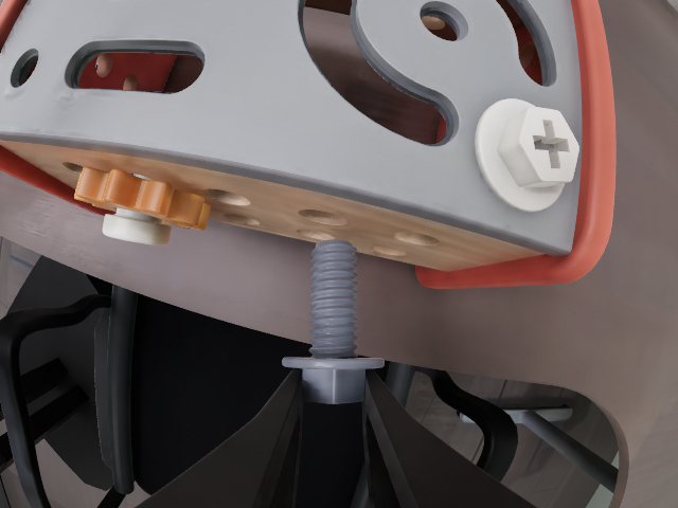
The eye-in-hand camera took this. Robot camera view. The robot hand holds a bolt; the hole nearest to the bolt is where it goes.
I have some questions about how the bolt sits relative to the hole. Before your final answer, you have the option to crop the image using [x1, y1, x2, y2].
[230, 170, 530, 470]
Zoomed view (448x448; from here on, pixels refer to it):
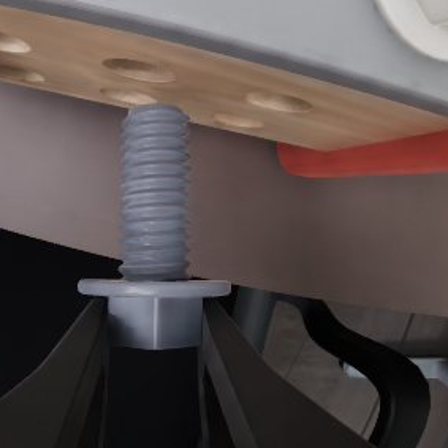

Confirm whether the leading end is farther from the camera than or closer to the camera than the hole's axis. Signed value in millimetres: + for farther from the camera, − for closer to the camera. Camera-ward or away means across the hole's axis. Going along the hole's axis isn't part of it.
+1.2

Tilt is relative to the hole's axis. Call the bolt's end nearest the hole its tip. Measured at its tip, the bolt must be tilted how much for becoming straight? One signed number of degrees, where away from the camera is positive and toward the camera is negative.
-10°

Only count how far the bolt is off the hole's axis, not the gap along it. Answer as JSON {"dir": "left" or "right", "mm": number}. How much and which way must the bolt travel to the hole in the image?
{"dir": "left", "mm": 6.4}

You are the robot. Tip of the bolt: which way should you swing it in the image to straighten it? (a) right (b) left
a

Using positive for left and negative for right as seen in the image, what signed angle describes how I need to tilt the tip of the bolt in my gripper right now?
-10°

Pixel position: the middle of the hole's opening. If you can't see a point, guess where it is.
[138, 70]

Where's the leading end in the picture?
[158, 112]

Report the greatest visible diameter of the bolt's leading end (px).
62

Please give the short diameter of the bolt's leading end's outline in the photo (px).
20

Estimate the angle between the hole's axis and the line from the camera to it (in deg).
76

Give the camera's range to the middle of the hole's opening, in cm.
11.5 cm

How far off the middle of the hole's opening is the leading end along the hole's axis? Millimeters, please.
8.5 mm

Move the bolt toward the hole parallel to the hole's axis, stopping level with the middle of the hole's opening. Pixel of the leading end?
[165, 77]

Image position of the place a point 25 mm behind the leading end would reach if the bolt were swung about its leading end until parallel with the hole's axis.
[137, 218]
